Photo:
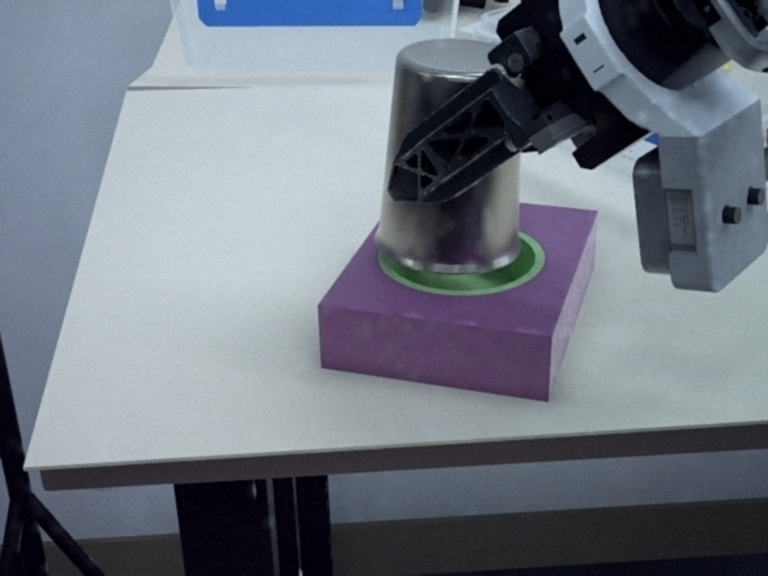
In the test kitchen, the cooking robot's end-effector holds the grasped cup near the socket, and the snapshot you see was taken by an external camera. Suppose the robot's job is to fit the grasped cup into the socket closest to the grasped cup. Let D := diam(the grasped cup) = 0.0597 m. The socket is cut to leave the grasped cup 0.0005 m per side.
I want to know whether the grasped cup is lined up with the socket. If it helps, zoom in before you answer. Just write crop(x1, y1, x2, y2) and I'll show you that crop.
crop(260, 0, 670, 410)
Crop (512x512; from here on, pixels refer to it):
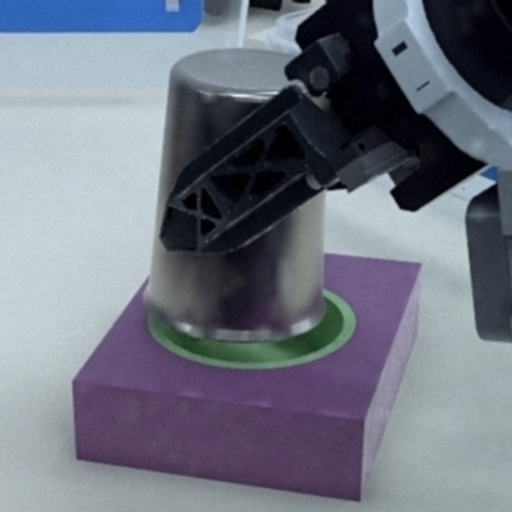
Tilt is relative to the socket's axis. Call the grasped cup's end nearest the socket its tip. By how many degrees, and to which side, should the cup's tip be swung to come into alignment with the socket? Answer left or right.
3 degrees, right
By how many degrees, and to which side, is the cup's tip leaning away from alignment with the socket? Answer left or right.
3 degrees, left
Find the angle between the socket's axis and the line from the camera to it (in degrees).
63 deg
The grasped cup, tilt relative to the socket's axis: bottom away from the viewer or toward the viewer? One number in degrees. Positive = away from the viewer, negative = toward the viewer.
-1
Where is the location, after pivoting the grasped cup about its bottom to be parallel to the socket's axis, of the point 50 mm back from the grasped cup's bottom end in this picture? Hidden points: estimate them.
[235, 157]
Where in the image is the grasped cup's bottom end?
[234, 301]
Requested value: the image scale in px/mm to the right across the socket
3.1
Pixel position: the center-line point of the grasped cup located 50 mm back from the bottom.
[244, 157]
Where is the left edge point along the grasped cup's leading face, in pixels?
[143, 296]
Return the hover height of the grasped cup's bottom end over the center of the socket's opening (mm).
6 mm
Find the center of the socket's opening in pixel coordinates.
[251, 319]
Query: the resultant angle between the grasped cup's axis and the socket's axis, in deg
3 deg
